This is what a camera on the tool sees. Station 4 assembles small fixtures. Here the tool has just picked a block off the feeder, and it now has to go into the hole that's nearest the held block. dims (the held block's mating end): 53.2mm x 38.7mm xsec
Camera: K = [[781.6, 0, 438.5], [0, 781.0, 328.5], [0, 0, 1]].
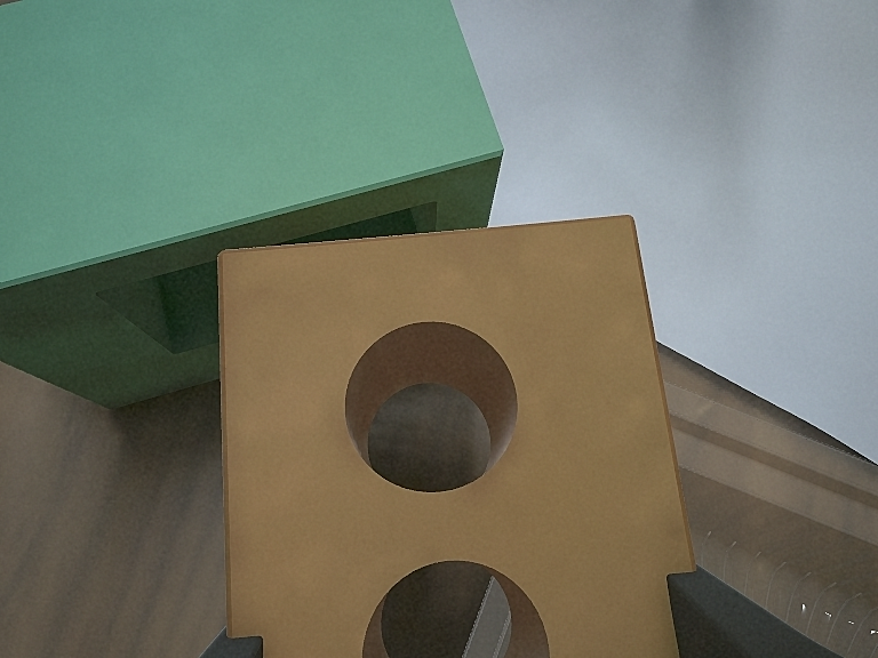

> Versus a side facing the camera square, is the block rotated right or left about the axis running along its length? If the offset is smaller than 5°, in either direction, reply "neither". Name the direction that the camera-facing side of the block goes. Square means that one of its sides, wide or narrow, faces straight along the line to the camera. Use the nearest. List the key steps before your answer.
Across its leading end, its midline runs from [248, 294] to [601, 263]
Square to the camera, that would run from [250, 296] to [603, 261]
So it's rolled about 2° right
Answer: neither
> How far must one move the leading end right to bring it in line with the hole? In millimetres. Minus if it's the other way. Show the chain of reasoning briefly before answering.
Leading end at [426, 278], hole at [289, 286]
Gap along the axis ≈ 12.9 mm
Pushed straight in, it lands at [402, 202]
Its miss has a component of 131.2 px right
Scale that way ≈ 6.04 px/mm
Offset = 131.2 / 6.04 = 21.7 mm
Answer: -21.7
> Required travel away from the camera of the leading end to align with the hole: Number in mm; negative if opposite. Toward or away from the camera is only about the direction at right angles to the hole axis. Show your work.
Leading end at [426, 278], hole at [289, 286]
Gap along the axis ≈ 12.9 mm
Pushed straight in, it lands at [402, 202]
Its miss has a component of 50.3 px toward the camera
Scale that way ≈ 2.28 px/mm
Offset = 50.3 / 2.28 = 22.1 mm
Answer: +22.1
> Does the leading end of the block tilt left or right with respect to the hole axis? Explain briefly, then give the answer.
Leading end at [426, 278]
30 mm back along its center line: [447, 481]
If it were straight, that would be at [488, 472]
The difference has a component of 41.4 px left
At about 7.12 px/mm, that's 41.4 / 7.12 = 5.8 mm
Its tail end leans asin(5.8 / 30) = 11° that way, so its leading end points right
Answer: right
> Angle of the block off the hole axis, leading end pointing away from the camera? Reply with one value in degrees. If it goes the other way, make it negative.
0
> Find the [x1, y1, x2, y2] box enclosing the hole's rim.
[93, 200, 437, 354]
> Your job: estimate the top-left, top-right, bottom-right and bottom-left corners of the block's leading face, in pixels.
[215, 247], [635, 211], [577, 301], [272, 329]
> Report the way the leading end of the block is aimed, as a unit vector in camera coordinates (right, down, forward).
[-0.10, -0.96, 0.26]
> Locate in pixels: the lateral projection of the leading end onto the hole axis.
[307, 353]
